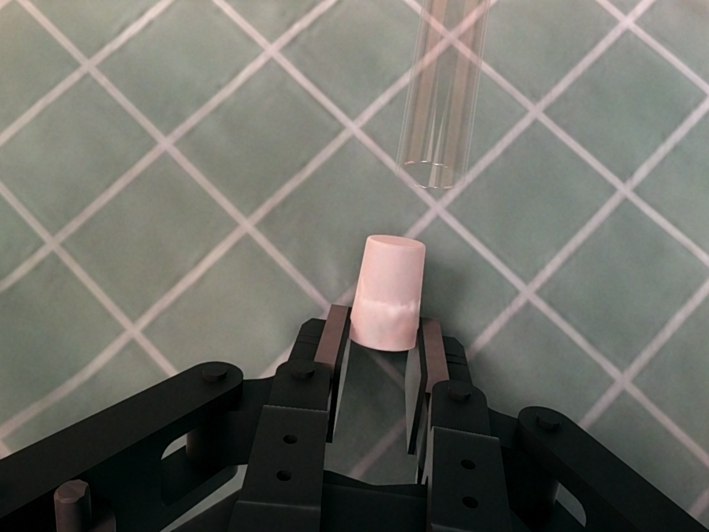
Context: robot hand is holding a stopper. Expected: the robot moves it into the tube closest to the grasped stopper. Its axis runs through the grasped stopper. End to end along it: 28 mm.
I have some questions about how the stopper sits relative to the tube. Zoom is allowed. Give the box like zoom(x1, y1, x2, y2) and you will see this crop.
zoom(250, 90, 580, 420)
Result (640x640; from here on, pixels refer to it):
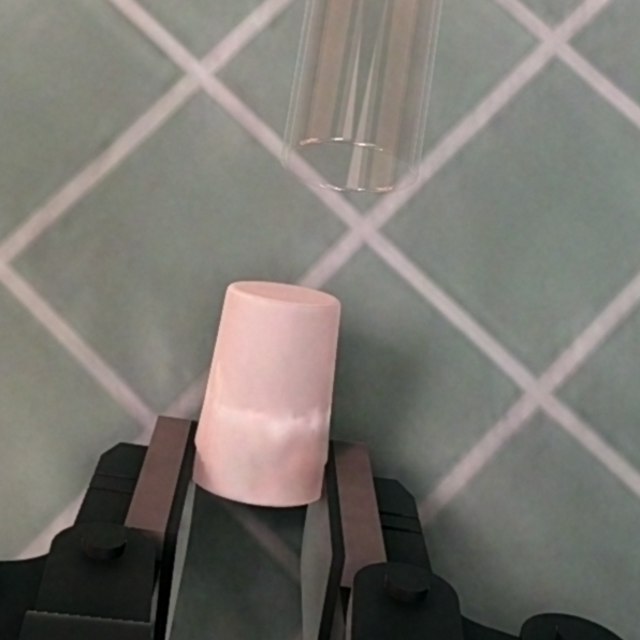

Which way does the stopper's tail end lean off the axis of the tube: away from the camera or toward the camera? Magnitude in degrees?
24° away

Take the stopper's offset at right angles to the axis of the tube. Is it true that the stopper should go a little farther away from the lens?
Yes

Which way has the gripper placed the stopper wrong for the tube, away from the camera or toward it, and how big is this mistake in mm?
Toward the camera, 2 mm.

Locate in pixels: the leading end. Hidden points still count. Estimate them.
(284, 291)

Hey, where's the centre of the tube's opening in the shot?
(348, 170)

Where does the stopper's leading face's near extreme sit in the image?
(281, 301)

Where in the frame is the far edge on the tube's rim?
(344, 191)

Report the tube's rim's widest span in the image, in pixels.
127

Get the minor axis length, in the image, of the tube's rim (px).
45

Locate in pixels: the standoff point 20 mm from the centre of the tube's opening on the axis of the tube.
(328, 303)

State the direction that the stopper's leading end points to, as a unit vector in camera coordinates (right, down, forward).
[0.13, -0.97, -0.21]

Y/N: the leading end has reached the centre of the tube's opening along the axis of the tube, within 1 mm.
No

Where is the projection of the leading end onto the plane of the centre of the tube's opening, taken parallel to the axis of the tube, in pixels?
(306, 157)
